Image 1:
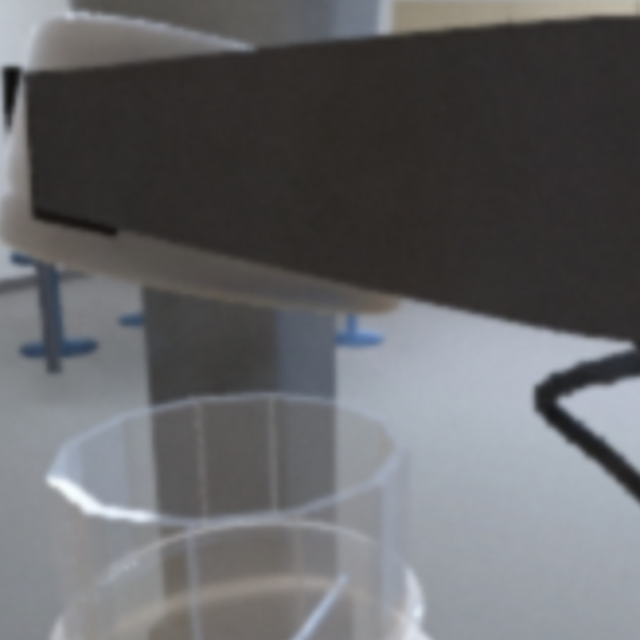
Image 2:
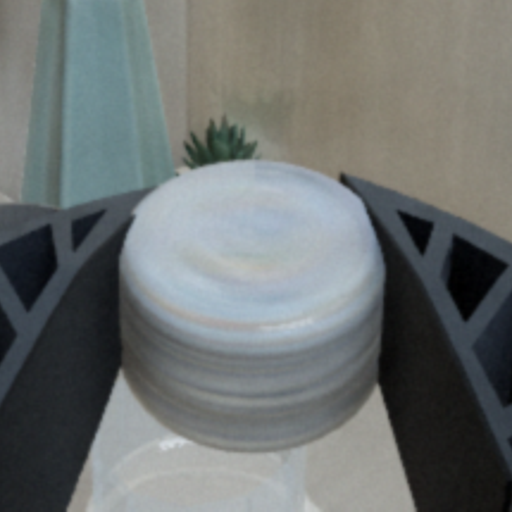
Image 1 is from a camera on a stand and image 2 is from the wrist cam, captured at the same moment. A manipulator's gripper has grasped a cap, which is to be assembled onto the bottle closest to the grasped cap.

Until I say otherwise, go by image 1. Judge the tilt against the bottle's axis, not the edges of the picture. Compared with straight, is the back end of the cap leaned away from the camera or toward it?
Away from the camera
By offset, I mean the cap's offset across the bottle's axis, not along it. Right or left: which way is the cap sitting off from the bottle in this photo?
left
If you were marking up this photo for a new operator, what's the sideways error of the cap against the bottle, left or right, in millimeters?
Left, 1.7 mm
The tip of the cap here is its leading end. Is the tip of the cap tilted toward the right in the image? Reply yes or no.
no
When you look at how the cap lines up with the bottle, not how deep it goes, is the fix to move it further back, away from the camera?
No
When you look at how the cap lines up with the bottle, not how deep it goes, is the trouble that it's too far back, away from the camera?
Yes
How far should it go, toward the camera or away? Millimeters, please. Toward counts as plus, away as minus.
+8.4 mm
